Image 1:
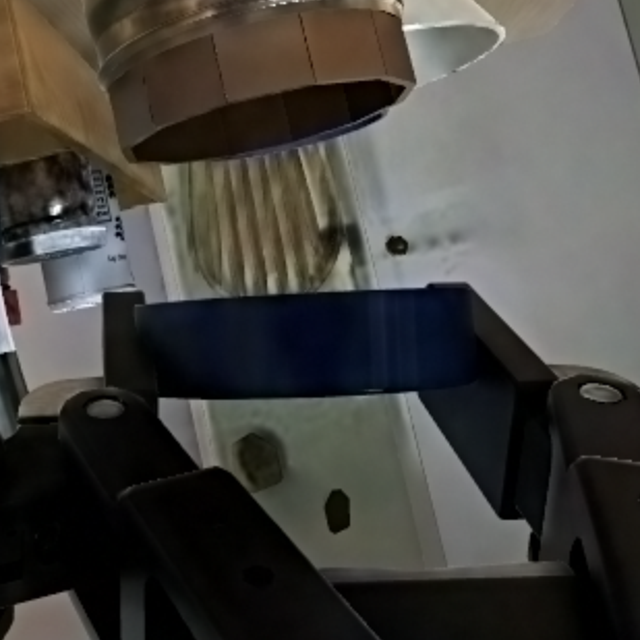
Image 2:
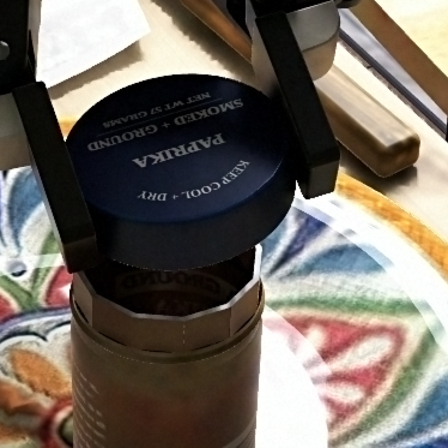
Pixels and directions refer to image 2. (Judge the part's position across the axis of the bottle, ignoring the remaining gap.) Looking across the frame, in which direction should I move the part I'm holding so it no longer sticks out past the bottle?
To the left.

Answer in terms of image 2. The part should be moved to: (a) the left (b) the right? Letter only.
a

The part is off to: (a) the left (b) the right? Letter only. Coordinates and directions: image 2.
b

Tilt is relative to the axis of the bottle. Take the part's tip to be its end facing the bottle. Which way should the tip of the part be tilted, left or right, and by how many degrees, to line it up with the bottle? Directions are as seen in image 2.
Left, 8.3 degrees

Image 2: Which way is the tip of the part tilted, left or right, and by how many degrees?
Right, 8.3 degrees

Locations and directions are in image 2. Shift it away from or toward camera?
Away

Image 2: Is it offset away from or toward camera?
Toward

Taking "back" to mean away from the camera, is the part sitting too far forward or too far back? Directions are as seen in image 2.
too far forward

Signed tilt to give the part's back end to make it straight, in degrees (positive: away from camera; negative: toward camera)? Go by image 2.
+3.0°
